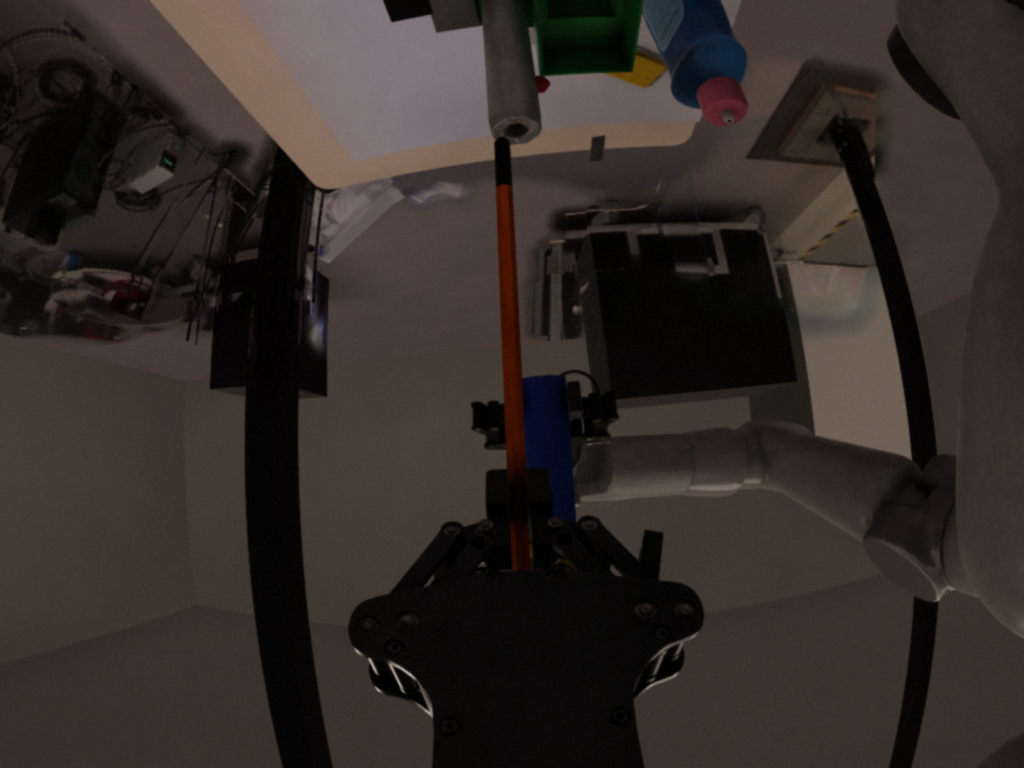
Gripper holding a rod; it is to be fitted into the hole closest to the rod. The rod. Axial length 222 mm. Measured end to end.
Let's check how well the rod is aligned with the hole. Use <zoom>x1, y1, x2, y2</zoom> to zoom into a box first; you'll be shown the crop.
<zoom>440, 100, 540, 200</zoom>
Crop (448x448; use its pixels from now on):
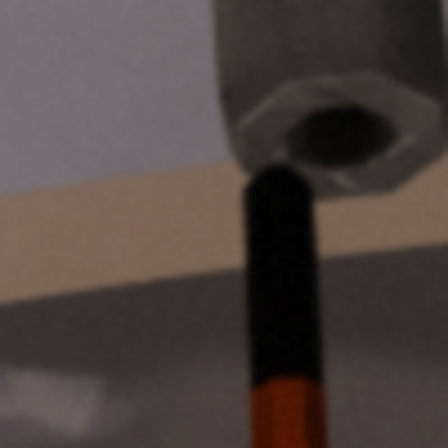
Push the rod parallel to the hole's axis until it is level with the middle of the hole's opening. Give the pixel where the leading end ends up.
(273, 122)
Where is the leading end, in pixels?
(277, 174)
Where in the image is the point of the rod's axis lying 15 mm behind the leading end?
(282, 291)
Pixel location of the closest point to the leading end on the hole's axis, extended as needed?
(346, 192)
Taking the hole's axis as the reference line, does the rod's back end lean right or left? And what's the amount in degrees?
1.4 degrees left
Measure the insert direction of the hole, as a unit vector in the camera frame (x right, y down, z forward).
[-0.07, -0.99, 0.16]
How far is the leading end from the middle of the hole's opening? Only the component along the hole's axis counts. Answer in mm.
7.0 mm
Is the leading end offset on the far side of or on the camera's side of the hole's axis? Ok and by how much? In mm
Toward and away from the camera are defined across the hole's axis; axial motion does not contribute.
4.0 mm to the camera's side
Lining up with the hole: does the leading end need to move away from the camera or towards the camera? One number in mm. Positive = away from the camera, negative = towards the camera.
4.0
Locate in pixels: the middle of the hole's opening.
(341, 140)
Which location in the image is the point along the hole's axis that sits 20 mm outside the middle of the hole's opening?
(356, 293)
